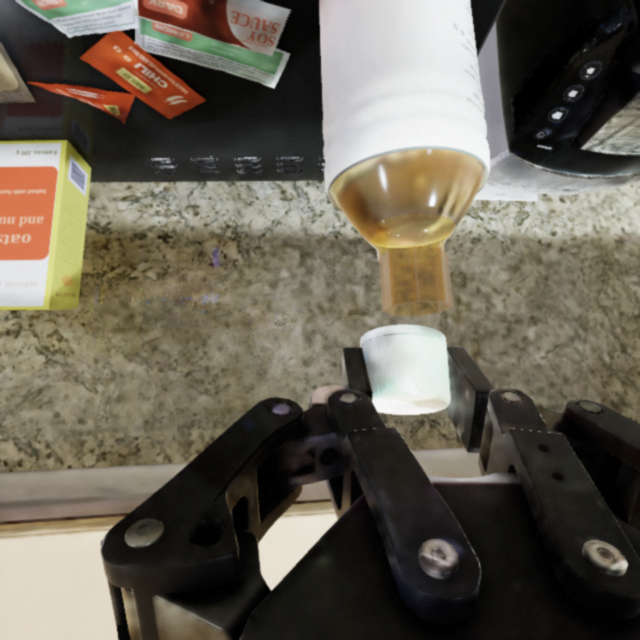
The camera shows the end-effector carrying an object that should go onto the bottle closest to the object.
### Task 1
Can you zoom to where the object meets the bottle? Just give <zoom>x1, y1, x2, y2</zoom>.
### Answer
<zoom>330, 280, 500, 450</zoom>
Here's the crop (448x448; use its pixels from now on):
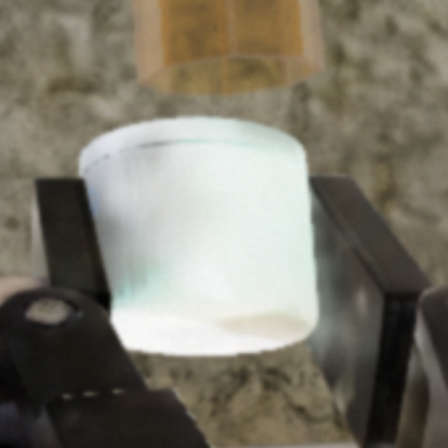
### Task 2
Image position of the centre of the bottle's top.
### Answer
[230, 77]
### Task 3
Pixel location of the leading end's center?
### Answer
[190, 160]
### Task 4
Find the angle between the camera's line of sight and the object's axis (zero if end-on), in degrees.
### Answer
68 degrees
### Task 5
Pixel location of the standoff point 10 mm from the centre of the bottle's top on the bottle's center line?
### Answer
[235, 144]
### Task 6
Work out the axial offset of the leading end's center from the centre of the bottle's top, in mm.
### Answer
12.4 mm
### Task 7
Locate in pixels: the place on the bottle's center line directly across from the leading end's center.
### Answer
[237, 161]
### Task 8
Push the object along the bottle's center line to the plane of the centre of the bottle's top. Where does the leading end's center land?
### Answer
[183, 75]
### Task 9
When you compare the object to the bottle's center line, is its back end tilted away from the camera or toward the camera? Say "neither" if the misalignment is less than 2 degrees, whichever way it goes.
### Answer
toward
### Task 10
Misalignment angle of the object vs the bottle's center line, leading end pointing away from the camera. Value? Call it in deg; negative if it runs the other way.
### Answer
14
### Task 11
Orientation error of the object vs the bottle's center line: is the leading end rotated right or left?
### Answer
right
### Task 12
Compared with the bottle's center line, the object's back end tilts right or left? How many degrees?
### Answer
left, 3 degrees
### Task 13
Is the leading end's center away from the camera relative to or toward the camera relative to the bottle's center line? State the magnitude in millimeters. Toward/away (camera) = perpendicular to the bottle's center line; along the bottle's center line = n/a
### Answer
toward, 3.8 mm
